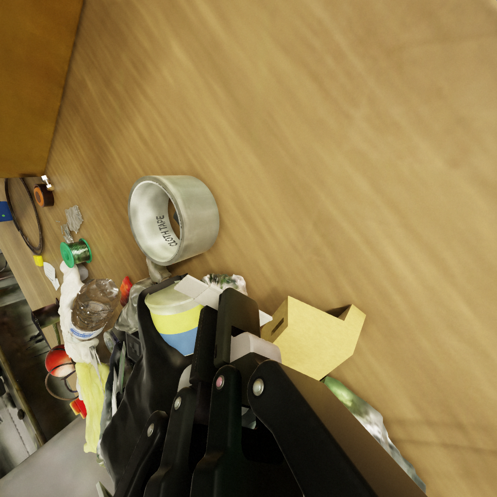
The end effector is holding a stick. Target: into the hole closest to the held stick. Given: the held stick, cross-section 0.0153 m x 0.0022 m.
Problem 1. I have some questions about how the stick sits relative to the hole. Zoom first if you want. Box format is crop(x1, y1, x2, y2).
crop(170, 250, 340, 420)
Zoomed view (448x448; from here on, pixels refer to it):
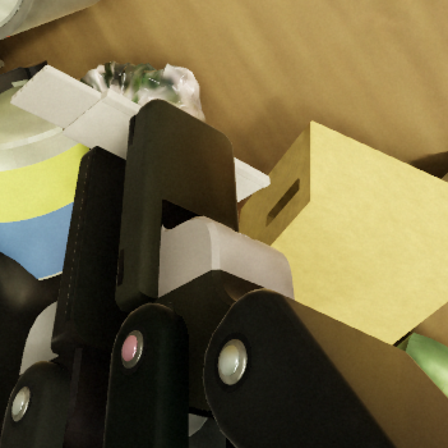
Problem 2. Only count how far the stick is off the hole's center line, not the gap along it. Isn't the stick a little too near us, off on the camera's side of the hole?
Yes
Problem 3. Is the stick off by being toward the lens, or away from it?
Toward the lens, 16.5 mm.
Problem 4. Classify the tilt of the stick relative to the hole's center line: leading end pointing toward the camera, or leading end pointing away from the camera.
away
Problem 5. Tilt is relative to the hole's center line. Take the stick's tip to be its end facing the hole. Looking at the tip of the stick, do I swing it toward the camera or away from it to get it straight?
Toward
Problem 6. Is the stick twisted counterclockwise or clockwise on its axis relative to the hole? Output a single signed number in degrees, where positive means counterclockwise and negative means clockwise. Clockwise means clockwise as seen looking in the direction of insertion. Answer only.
-1.7
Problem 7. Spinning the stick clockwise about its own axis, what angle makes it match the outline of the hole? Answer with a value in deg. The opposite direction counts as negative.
-1.7
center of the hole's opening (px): (282, 203)
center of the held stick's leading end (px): (245, 194)
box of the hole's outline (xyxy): [265, 176, 299, 229]
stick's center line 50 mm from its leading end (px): (55, 97)
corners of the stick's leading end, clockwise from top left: (221, 204), (270, 175), (271, 184), (221, 213)
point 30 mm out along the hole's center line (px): (173, 155)
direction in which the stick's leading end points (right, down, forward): [0.73, 0.51, 0.46]
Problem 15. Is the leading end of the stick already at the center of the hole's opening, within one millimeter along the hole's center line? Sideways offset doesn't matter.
no
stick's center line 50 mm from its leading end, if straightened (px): (35, 103)
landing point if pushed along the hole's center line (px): (303, 220)
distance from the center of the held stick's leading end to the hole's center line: 16.5 mm
